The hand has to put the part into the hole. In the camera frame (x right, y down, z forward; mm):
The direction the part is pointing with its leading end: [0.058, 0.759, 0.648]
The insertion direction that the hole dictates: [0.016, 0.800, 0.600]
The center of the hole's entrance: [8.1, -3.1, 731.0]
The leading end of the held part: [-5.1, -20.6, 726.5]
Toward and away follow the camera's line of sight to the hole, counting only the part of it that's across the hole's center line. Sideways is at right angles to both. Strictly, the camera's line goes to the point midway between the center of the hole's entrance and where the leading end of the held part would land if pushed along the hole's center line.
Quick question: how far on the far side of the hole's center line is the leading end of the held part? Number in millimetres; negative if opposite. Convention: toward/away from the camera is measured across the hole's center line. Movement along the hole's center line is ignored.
7.1

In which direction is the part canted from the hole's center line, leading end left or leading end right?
Right

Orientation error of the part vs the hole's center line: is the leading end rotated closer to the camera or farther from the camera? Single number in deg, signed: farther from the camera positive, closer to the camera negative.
4

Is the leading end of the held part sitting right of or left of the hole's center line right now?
Left
